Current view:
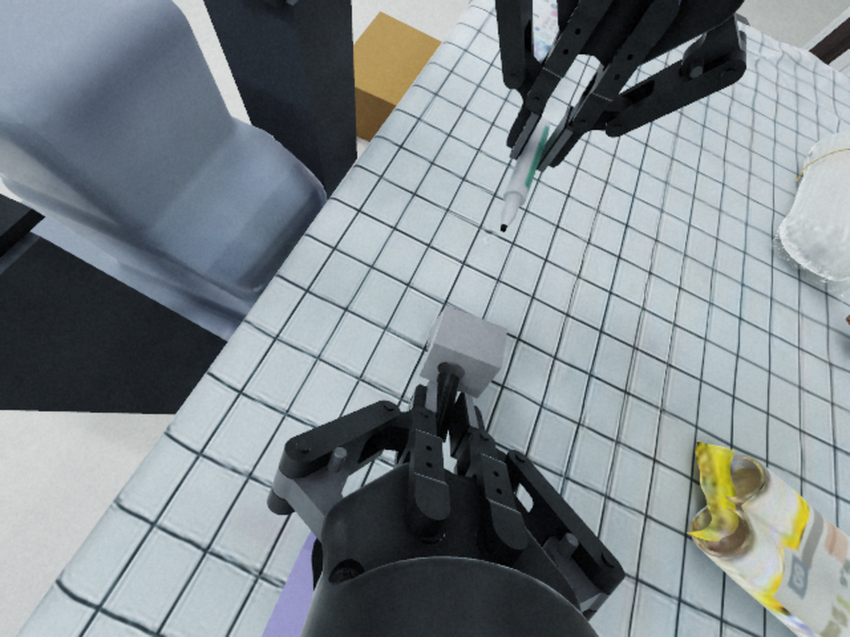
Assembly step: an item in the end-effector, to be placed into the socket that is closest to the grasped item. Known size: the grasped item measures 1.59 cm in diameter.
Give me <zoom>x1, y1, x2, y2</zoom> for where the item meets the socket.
<zoom>370, 310, 510, 450</zoom>
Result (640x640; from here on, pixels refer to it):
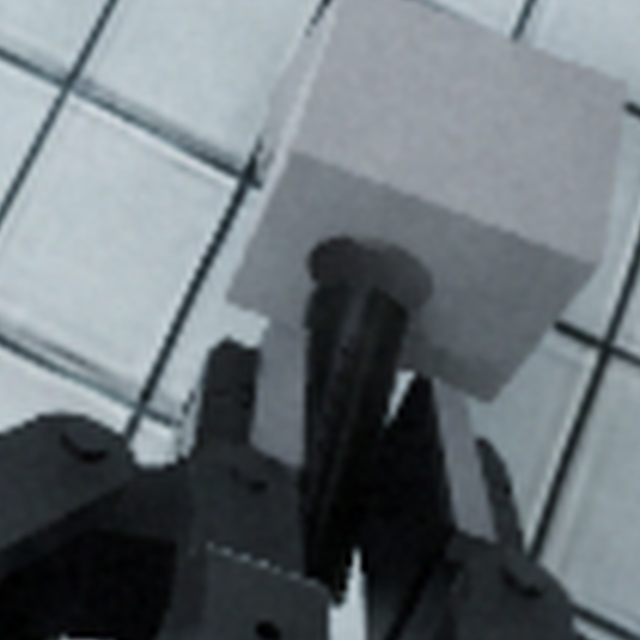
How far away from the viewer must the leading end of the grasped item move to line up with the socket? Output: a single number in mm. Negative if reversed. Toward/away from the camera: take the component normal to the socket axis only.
-6.3
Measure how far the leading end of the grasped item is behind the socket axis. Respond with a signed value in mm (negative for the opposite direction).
6.3
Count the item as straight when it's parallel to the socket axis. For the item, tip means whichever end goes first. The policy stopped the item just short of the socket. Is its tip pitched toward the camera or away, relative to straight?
Its tip is pitched toward the camera.
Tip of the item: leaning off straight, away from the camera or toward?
Toward
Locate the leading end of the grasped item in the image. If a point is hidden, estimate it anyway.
(359, 310)
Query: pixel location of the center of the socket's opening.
(369, 276)
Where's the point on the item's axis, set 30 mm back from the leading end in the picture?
(308, 502)
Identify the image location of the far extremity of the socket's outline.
(360, 311)
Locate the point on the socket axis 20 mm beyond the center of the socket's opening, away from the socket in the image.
(338, 393)
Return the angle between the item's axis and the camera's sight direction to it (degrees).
62.4 degrees
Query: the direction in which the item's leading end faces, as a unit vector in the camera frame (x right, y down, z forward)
[0.27, -0.76, 0.60]
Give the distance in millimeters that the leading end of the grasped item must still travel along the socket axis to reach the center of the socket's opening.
1.9 mm
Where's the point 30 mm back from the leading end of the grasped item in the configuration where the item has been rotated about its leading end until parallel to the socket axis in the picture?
(309, 493)
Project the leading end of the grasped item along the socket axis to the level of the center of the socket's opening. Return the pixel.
(361, 299)
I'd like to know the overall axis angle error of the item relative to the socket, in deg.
6.0 degrees
